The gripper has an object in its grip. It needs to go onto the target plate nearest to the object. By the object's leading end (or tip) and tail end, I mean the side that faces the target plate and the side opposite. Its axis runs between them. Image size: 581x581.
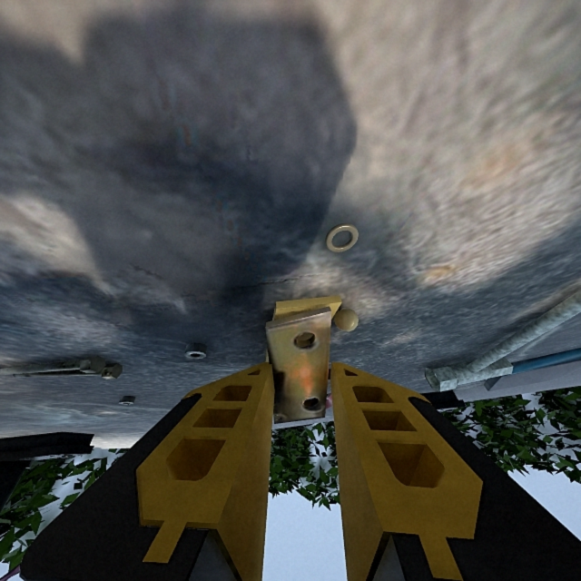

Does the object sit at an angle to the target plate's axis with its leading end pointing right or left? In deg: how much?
2° right
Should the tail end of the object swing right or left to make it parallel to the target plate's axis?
right
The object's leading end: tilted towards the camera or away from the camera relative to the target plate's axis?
away
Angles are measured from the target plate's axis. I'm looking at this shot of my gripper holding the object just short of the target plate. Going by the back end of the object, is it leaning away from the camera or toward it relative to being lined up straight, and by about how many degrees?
Toward the camera, 26°
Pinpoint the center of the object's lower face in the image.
(298, 370)
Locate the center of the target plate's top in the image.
(294, 340)
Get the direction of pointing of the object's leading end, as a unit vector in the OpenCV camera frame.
[-0.02, -0.42, 0.91]
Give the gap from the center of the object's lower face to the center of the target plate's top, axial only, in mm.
15
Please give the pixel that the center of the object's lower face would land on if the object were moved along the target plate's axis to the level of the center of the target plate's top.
(294, 340)
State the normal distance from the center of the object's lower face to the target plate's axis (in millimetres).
0
